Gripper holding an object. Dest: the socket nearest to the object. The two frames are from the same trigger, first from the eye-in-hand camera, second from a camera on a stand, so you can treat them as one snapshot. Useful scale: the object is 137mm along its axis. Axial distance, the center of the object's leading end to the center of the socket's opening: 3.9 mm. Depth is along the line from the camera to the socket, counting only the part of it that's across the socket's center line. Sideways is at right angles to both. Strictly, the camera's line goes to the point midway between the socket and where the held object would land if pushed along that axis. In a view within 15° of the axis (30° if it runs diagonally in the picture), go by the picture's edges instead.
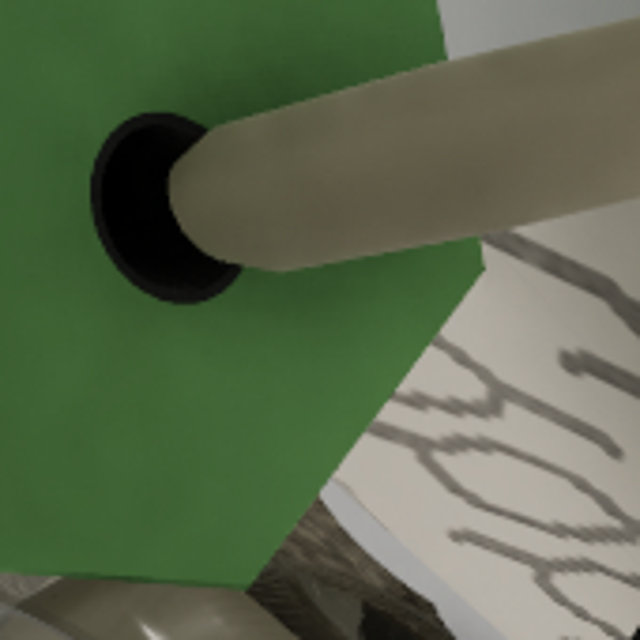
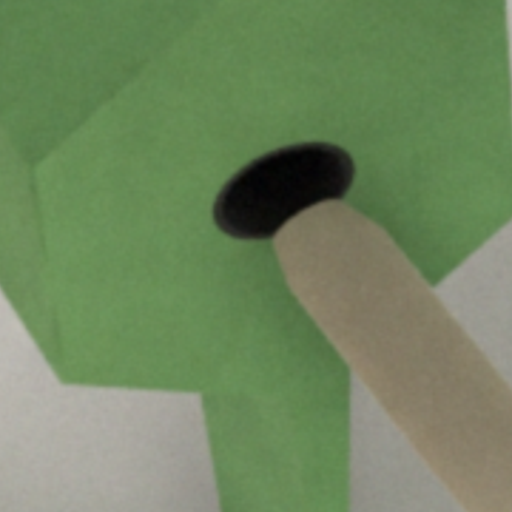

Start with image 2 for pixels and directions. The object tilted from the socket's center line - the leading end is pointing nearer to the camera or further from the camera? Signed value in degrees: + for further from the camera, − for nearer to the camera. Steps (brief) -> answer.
Leading end at (303, 216)
30 mm back along its center line: (475, 434)
If it were straight, that would be at (436, 401)
The difference has a component of 60.5 px further from the camera
At about 6.86 px/mm, that's 60.5 / 6.86 = 8.8 mm
Its back end leans asin(8.8 / 30) = 17° that way, so its leading end points nearer to the camera
Answer: -17
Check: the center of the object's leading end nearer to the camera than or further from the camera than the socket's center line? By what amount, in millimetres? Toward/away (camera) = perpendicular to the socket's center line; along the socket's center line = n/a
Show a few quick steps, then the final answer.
Image 2: leading end at (303, 216), socket at (284, 191)
Image 1: leading end at (204, 210), socket at (174, 208)
Let g be the gap along the axis, d the offset away from image 2's camera, and s the offset to the right in image 2
s ≈ 0.1 mm
In image 2 it looks 3.1 mm out along the axis: 0.72 g + 0.7 d = 3.1
In image 1 it looks -0.5 mm across the axis (down is positive): -1.0 d - 0.07 s = -0.5
Solving: g = 3.8 mm, d = 0.5 mm
Answer: 0.5 mm further
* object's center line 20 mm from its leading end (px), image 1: (389, 165)
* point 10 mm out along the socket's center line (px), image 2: (326, 250)
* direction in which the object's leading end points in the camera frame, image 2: [-0.54, -0.71, 0.45]
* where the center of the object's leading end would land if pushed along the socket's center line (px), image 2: (286, 193)
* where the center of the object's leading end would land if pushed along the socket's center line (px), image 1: (175, 201)
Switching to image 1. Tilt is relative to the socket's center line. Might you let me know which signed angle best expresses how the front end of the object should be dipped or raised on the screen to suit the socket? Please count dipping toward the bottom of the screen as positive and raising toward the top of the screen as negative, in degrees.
-17°
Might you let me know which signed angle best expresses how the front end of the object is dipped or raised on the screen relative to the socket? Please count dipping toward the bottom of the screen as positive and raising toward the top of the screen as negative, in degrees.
+17°
